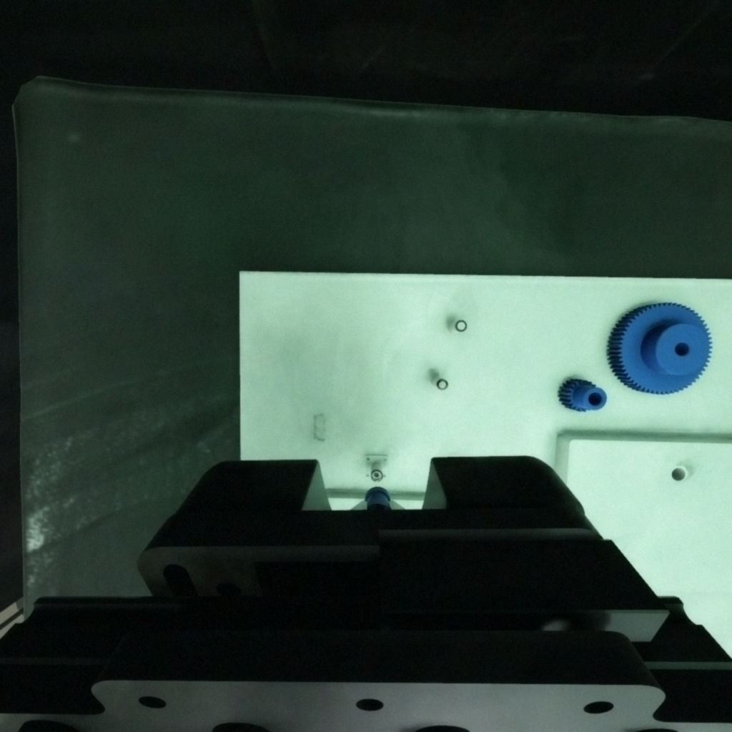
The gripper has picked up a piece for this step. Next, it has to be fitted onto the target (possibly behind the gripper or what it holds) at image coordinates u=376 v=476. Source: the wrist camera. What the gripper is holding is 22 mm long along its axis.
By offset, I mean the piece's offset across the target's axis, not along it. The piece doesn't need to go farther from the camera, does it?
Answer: Yes, it does.

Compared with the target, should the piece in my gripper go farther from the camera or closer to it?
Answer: It should go farther from the camera.
